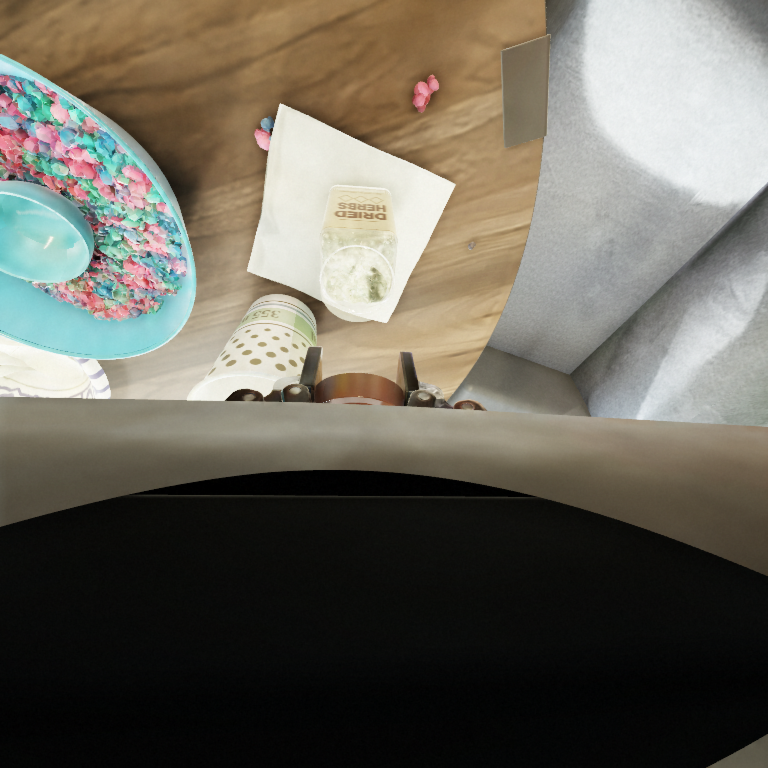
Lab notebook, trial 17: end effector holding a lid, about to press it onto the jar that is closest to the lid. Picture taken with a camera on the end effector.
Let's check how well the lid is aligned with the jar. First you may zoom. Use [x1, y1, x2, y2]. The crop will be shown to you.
[230, 220, 560, 550]
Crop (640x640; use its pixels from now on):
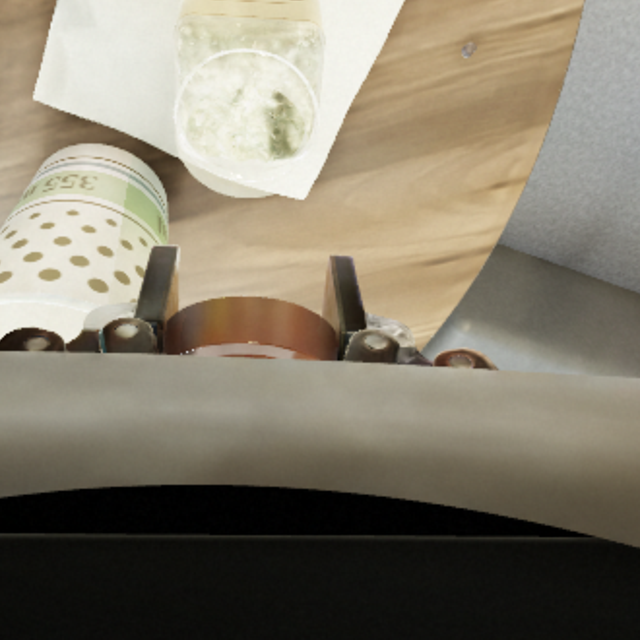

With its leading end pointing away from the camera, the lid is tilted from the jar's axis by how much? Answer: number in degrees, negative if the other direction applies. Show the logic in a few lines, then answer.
Leading end at [250, 342]
10 mm back along its center line: [248, 377]
If it were straight, that would be at [249, 371]
The difference has a component of 7.2 px away from the camera
At about 2.7 px/mm, that's 7.2 / 2.7 = 2.7 mm
Its tail end leans asin(2.7 / 10) = 16° that way, so its leading end points towards the camera
=> -16

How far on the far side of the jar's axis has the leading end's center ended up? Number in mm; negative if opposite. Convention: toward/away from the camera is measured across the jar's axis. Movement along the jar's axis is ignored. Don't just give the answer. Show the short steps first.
Leading end at [250, 342], jar at [246, 138]
Gap along the axis ≈ 42.2 mm
Pushed straight on, it lands at [252, 240]
Its miss has a component of 101.2 px away from the camera
Scale that way ≈ 2.98 px/mm
Offset = 101.2 / 2.98 = 34.0 mm
=> +34.0
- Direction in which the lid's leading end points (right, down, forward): [0.01, -0.86, 0.51]
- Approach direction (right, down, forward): [-0.03, -0.69, 0.72]
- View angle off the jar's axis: 30 deg
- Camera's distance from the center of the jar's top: 20.2 cm
